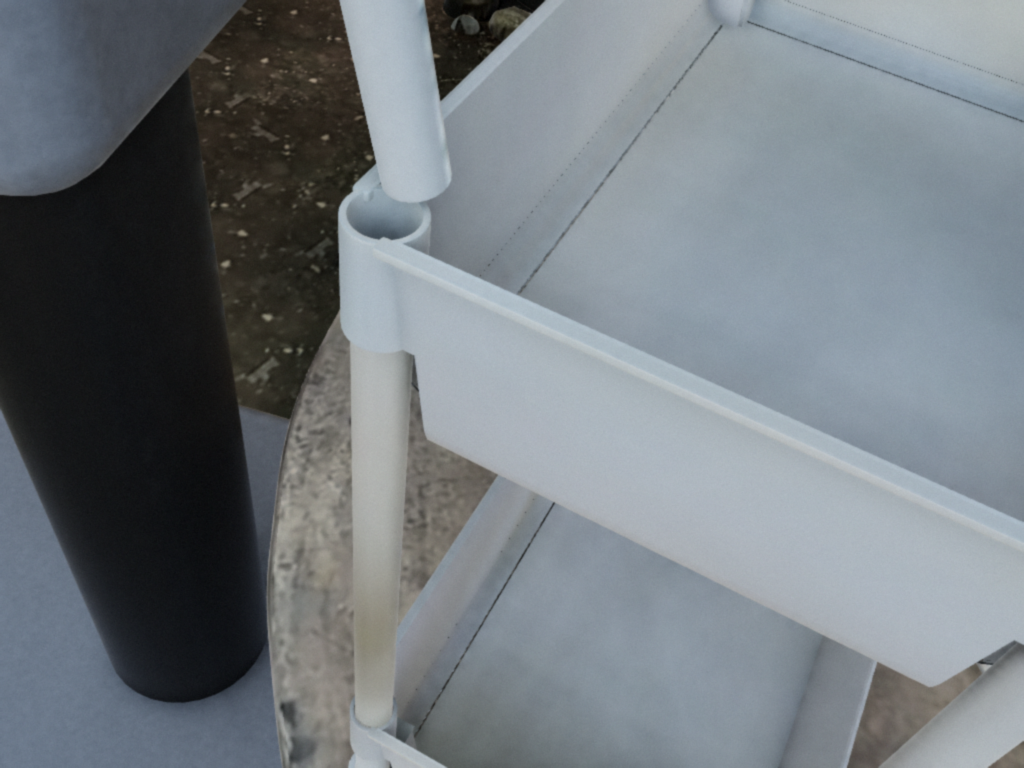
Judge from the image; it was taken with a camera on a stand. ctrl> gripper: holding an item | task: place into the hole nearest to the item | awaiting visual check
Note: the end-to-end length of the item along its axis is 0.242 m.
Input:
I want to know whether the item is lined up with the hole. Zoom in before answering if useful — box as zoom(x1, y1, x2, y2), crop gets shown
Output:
zoom(240, 10, 520, 290)
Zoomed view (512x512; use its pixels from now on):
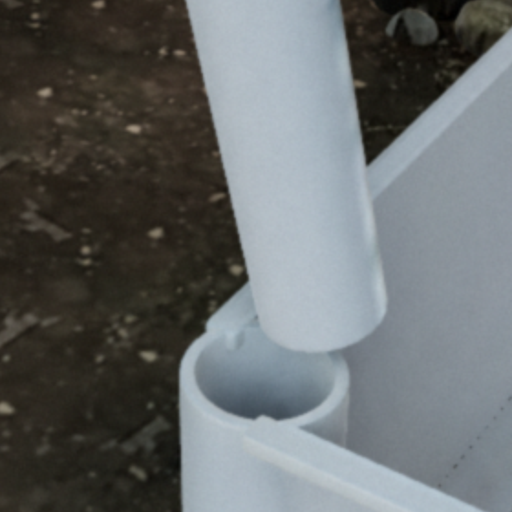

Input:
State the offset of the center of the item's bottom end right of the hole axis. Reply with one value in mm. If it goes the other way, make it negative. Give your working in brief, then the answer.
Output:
Leading end at [323, 310], hole at [265, 372]
Gap along the axis ≈ 2.8 mm
Pushed straight in, it lands at [322, 331]
Its miss has a component of 55.1 px right
Scale that way ≈ 9.18 px/mm
Offset = 55.1 / 9.18 = 6.0 mm
=> 6.0

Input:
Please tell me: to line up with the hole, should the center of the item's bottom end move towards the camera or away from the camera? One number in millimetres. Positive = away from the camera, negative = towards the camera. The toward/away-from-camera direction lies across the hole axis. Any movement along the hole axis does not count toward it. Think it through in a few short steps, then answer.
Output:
Leading end at [323, 310], hole at [265, 372]
Gap along the axis ≈ 2.8 mm
Pushed straight in, it lands at [322, 331]
Its miss has a component of 44.6 px away from the camera
Scale that way ≈ 5.98 px/mm
Offset = 44.6 / 5.98 = 7.5 mm
=> -7.5

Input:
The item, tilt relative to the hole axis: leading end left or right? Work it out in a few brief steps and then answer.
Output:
Leading end at [323, 310]
30 mm back along its center line: [276, 68]
If it were straight, that would be at [335, 68]
The difference has a component of 59.4 px left
At about 10.32 px/mm, that's 59.4 / 10.32 = 5.8 mm
Its top leans asin(5.8 / 30) = 11° that way, so its leading end points right
=> Right
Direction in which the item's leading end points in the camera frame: [0.08, 0.63, 0.77]
